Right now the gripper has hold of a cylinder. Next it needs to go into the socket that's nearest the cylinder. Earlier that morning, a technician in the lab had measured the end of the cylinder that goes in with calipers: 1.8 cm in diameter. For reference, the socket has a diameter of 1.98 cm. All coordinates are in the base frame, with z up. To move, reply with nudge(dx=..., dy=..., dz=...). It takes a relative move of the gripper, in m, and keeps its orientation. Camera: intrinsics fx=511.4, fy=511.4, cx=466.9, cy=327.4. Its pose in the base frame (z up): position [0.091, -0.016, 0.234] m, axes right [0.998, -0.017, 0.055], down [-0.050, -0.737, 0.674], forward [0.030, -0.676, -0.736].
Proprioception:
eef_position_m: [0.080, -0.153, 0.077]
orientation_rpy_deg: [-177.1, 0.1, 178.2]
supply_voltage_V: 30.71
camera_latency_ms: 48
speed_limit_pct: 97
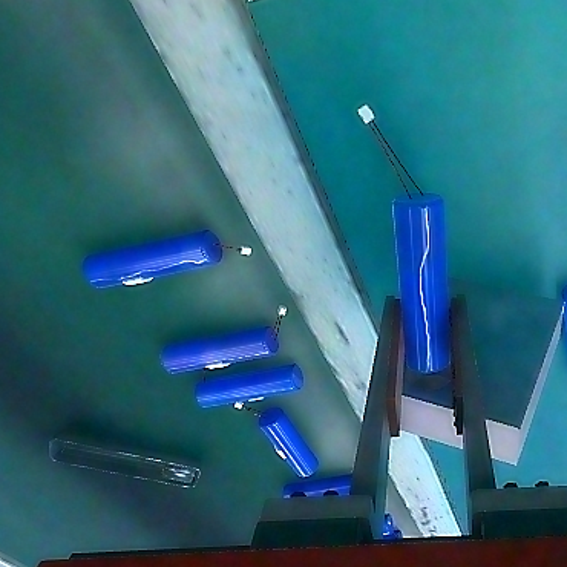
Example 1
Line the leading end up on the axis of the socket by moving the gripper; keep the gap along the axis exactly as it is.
nudge(dx=0.000, dy=0.000, dz=0.000)
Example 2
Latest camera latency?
48 ms
